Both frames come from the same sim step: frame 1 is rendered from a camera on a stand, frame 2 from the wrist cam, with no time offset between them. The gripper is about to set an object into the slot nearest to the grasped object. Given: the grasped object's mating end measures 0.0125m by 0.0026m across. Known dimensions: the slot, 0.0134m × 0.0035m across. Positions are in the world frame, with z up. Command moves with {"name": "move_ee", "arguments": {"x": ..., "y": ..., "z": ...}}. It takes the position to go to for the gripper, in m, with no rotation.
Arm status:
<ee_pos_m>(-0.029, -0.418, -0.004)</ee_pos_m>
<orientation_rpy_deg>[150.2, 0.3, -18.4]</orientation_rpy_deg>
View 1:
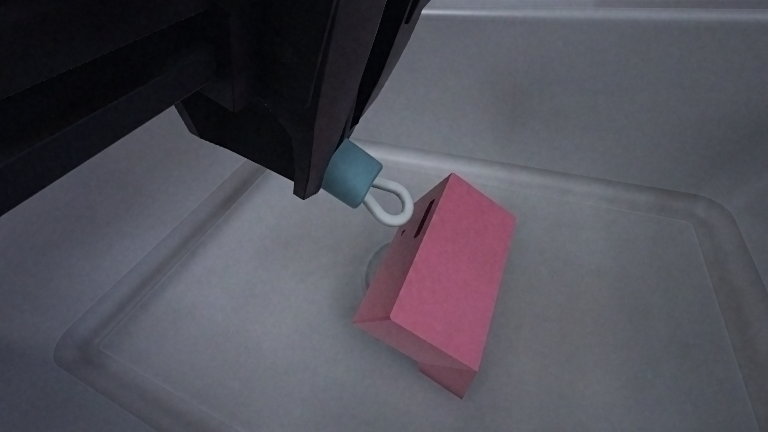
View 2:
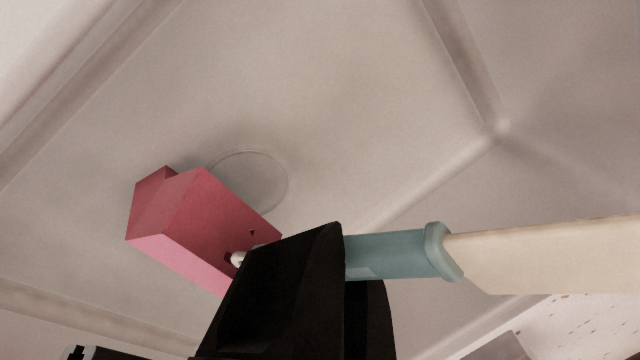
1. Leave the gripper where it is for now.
{"name": "move_ee", "arguments": {"x": -0.029, "y": -0.418, "z": -0.004}}
